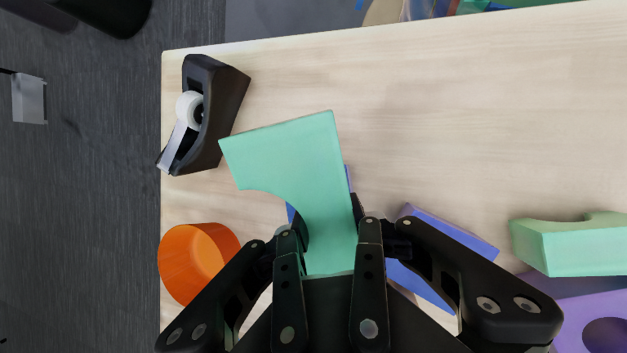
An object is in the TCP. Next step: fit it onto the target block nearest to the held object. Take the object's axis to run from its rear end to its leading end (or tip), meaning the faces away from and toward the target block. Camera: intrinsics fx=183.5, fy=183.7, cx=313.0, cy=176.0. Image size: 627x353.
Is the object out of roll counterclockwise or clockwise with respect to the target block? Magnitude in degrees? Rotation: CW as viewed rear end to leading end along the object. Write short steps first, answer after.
Across its leading end, its midline runs from (271, 210) to (349, 195)
Matched to the target block, that would run from (271, 209) to (350, 196)
So it's rolled about 1° counterclockwise
Final answer: Counterclockwise, 1 deg
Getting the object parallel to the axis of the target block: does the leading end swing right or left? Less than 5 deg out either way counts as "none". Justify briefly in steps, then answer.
Leading end at (309, 203)
30 mm back along its center line: (305, 222)
If it were straight, that would be at (297, 211)
The difference has a component of 7.2 px right
At about 1.23 px/mm, that's 7.2 / 1.23 = 5.9 mm
Its rear end leans asin(5.9 / 30) = 11° that way, so its leading end points left
Final answer: Right
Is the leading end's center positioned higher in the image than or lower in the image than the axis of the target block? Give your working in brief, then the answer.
Leading end at (309, 203), target block at (316, 203)
Gap along the axis ≈ 33.3 mm
Pushed straight on, it lands at (318, 197)
Its miss has a component of 6.0 px up in the image
Scale that way ≈ 0.9 px/mm
Offset = 6.0 / 0.9 = 6.7 mm
Final answer: Higher
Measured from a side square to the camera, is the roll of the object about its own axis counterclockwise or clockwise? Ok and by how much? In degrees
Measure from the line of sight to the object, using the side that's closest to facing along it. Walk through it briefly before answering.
Across its leading end, its midline runs from (271, 210) to (349, 195)
Square to the camera, that would run from (269, 195) to (349, 210)
So it's rolled about 24° counterclockwise
Final answer: Counterclockwise, 24 deg
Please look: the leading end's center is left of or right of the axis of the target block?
Right
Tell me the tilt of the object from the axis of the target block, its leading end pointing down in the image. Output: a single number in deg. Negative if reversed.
-18
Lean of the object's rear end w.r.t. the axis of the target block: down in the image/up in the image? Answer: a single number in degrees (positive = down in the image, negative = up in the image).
18
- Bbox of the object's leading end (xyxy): [242, 108, 362, 268]
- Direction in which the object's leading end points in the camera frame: [0.07, -0.36, 0.93]
